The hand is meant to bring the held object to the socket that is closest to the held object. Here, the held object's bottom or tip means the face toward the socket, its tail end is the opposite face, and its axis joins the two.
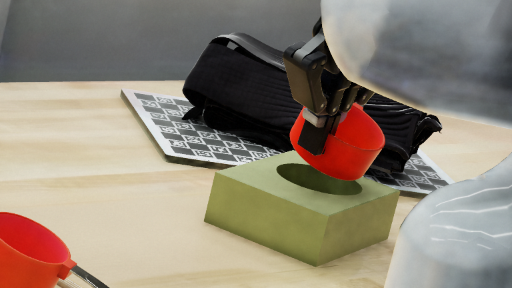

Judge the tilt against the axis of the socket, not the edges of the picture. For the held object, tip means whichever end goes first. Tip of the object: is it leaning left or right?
Left.

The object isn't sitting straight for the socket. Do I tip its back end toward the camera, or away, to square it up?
Away
